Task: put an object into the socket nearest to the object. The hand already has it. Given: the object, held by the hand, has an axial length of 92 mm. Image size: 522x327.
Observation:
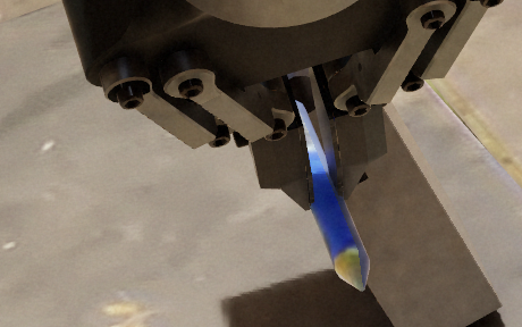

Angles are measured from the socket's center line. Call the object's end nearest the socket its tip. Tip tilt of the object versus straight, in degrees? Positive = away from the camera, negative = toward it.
+5°
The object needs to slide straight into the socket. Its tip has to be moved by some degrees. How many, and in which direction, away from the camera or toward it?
5 degrees, toward the camera.
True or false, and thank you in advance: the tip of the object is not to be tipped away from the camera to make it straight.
True
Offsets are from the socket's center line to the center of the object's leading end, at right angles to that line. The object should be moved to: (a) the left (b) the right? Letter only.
b
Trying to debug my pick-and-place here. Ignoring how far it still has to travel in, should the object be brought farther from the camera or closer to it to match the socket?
Closer
